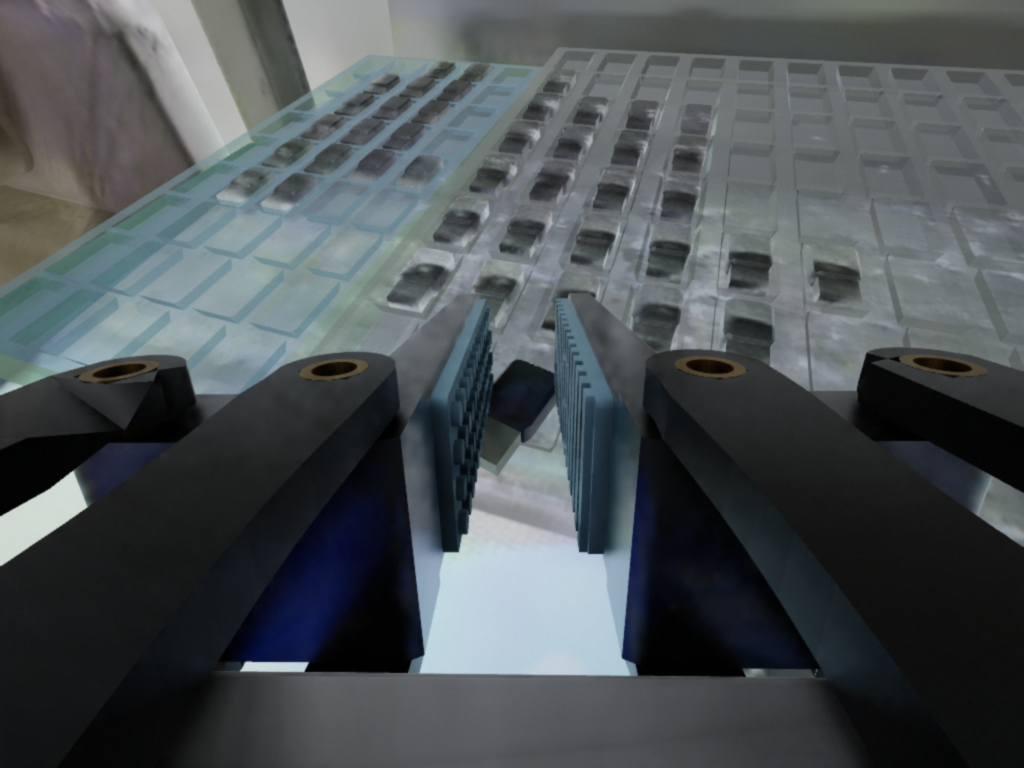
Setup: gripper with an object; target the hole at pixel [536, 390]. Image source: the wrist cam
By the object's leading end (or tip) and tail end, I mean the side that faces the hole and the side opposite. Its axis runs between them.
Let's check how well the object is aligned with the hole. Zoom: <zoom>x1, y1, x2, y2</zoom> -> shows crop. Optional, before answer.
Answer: <zoom>270, 280, 680, 690</zoom>
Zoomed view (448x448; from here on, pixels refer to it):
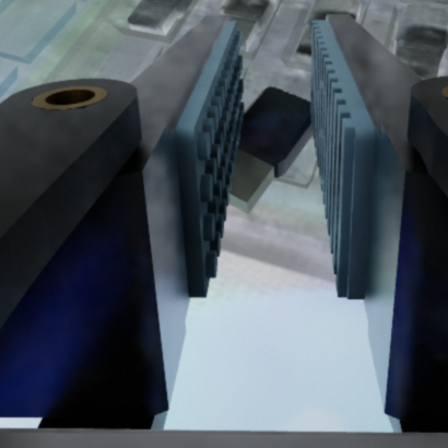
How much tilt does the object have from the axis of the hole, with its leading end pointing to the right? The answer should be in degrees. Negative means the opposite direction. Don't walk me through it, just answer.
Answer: 0
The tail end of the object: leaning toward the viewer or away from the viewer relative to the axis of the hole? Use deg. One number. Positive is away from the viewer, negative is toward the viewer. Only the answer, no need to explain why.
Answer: 1
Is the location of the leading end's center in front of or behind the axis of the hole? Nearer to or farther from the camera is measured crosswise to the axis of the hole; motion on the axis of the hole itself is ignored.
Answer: in front
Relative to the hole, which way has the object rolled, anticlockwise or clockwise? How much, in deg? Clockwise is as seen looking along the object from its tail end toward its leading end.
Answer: clockwise, 14°
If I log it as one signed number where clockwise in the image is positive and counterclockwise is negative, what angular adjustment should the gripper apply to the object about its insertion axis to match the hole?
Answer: -14°
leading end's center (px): [262, 155]
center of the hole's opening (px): [291, 121]
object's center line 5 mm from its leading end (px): [261, 141]
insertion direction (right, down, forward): [0.05, 0.64, 0.77]
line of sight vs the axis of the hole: 39°
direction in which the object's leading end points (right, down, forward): [0.04, 0.65, 0.76]
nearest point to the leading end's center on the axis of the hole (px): [291, 95]
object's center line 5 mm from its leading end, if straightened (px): [260, 142]
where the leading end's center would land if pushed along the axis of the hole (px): [264, 180]
